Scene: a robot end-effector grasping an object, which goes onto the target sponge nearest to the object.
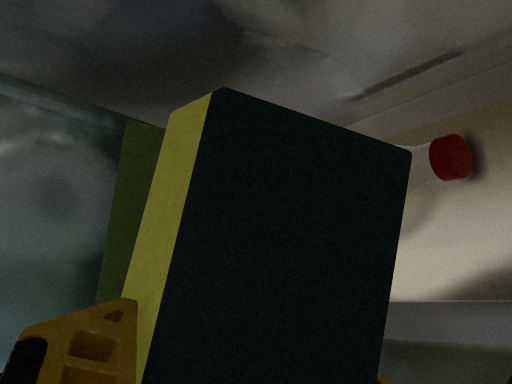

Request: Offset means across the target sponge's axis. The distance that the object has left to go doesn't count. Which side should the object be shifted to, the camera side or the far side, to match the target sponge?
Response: The far side, 5 mm.
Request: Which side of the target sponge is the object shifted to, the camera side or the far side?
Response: The camera side, 5 mm.
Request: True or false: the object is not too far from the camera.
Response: True
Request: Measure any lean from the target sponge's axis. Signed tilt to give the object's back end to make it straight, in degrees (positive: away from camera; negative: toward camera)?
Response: +10°
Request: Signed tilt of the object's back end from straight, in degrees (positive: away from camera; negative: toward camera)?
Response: -10°
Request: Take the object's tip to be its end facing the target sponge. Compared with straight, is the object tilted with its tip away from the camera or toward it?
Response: It's tilted with its tip away from the camera.
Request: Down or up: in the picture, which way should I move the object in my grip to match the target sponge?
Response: up
